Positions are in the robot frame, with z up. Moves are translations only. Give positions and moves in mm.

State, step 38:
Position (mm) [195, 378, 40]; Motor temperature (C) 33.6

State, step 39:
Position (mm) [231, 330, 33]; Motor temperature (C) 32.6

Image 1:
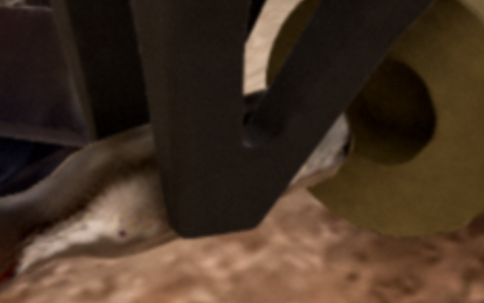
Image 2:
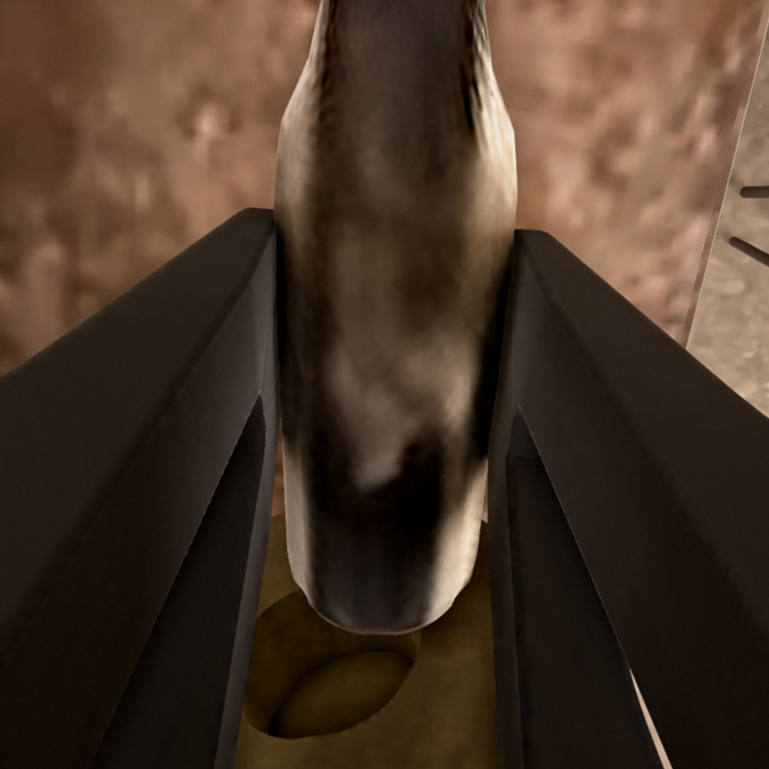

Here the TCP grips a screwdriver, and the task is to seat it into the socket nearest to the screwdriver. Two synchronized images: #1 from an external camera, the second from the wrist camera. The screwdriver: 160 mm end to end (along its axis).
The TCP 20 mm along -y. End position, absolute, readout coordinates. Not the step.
[231, 310, 33]
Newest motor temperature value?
32.6 C
